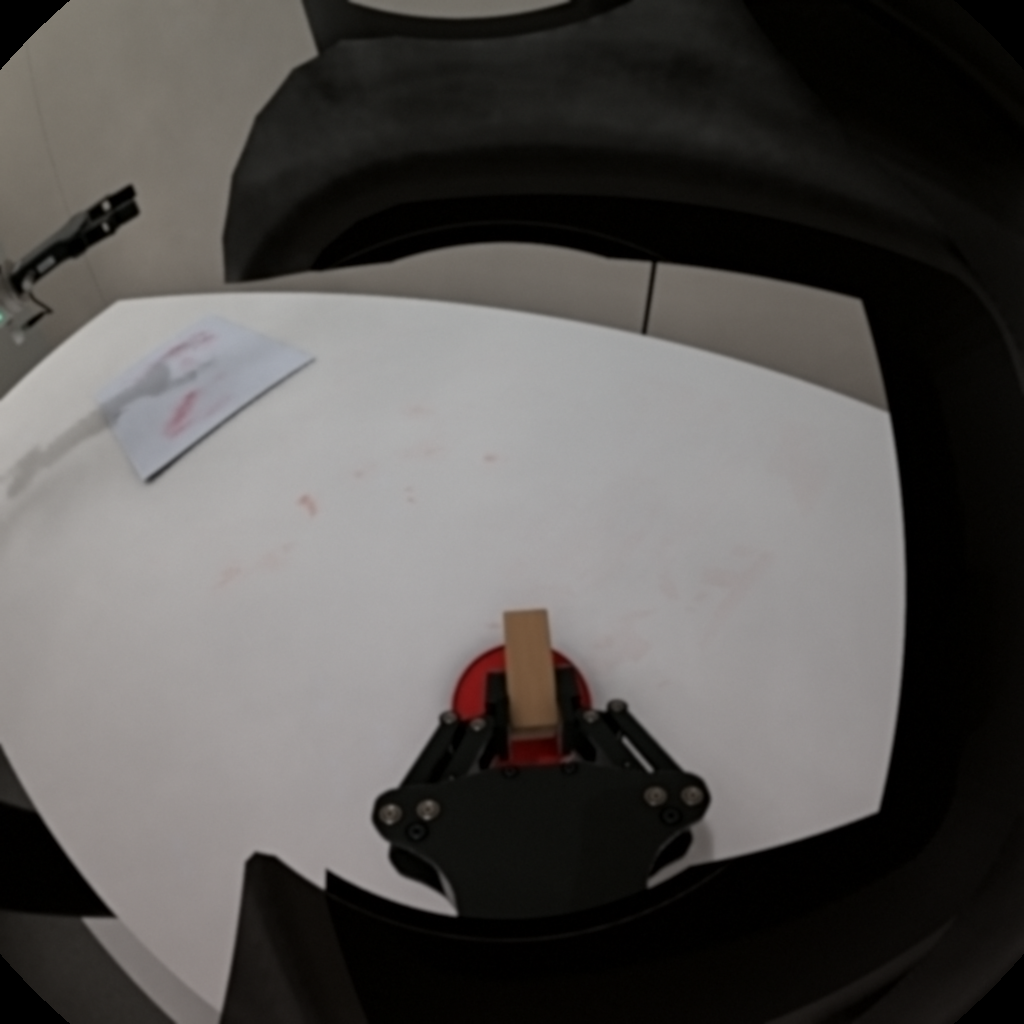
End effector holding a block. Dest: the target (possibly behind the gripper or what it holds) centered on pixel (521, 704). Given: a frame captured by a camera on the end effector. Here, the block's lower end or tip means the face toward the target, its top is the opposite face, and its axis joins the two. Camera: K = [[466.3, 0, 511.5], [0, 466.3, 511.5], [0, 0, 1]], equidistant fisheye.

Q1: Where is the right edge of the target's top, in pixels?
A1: (592, 703)
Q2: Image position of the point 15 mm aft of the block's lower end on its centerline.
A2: (529, 676)
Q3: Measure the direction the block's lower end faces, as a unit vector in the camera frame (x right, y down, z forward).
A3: [0.02, 0.59, 0.80]
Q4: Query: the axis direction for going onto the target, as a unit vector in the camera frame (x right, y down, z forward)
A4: [0.02, 0.63, 0.78]
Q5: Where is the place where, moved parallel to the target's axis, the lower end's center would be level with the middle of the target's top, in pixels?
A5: (528, 699)
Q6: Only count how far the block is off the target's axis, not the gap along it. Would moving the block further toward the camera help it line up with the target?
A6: Yes
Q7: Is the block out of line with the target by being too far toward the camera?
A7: No
